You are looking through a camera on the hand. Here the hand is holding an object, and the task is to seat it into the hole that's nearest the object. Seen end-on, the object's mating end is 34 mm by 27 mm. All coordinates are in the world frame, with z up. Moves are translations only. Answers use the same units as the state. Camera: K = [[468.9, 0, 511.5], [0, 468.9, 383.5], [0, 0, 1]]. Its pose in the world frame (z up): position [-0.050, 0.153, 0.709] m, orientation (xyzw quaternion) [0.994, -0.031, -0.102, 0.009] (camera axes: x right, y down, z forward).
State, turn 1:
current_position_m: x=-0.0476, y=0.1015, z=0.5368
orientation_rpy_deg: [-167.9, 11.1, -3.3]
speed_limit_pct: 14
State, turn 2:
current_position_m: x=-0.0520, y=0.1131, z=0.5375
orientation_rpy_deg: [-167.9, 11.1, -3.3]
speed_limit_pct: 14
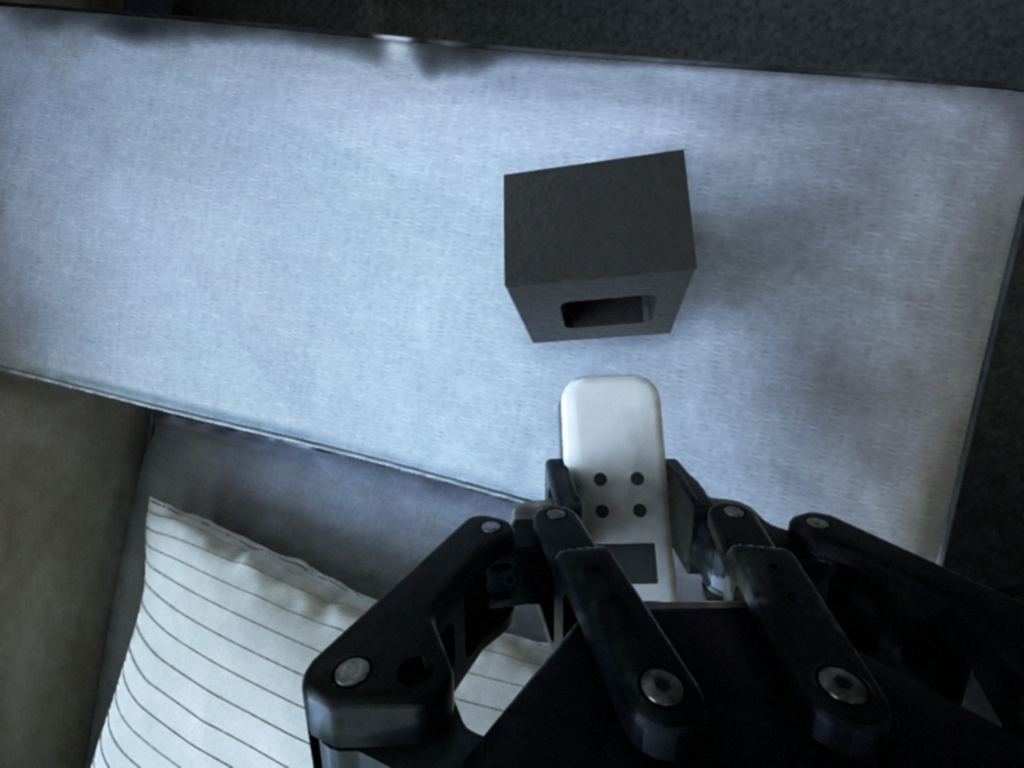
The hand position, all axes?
x=-0.0520, y=0.1131, z=0.5375
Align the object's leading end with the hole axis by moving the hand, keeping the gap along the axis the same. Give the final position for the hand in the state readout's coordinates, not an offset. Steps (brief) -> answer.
Now at x=-0.0520, y=0.1131, z=0.5375
Move by x=0.0028, y=-0.0004, z=-0.0015
x: -0.0520 + 0.0028 = -0.0492
y: 0.1131 - 0.0004 = 0.1127
z: 0.5375 - 0.0015 = 0.5360
=> x=-0.0492, y=0.1127, z=0.5360
